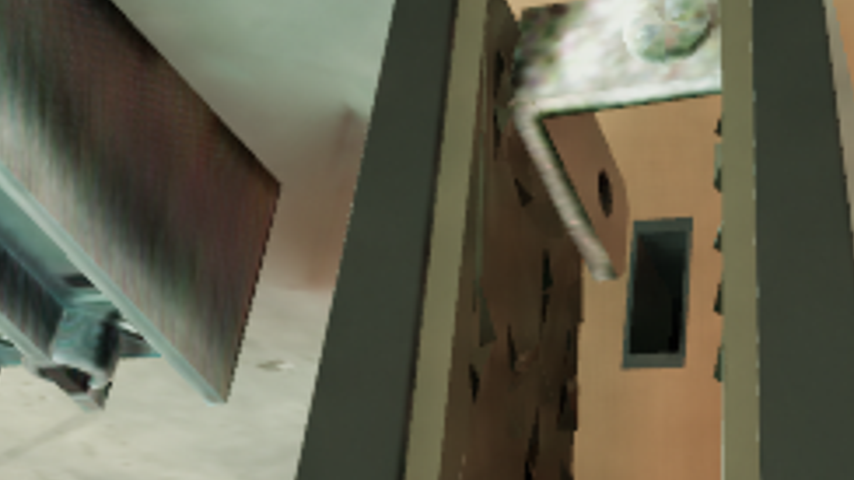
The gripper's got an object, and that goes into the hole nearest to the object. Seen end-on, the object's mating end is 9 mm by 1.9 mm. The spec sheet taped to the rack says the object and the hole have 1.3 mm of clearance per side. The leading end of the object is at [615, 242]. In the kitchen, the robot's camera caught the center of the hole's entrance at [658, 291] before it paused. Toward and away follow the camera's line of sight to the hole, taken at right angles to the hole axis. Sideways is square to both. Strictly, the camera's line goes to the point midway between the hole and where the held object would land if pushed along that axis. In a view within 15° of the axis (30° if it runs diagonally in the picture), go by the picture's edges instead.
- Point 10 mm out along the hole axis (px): [629, 238]
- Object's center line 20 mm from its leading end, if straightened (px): [537, 104]
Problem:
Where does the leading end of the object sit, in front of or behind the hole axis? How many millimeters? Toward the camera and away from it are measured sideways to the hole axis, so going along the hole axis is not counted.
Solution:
In front, 2.9 mm
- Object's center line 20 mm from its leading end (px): [536, 73]
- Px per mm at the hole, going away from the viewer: 10.0
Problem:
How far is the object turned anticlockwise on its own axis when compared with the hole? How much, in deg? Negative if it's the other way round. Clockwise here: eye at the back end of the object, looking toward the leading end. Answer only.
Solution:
3.2
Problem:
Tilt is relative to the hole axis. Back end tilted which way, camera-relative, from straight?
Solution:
Away from the camera.
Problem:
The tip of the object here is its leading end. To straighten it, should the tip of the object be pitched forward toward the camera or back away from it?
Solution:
The tip should be pitched back away from the camera.
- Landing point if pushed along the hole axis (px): [660, 323]
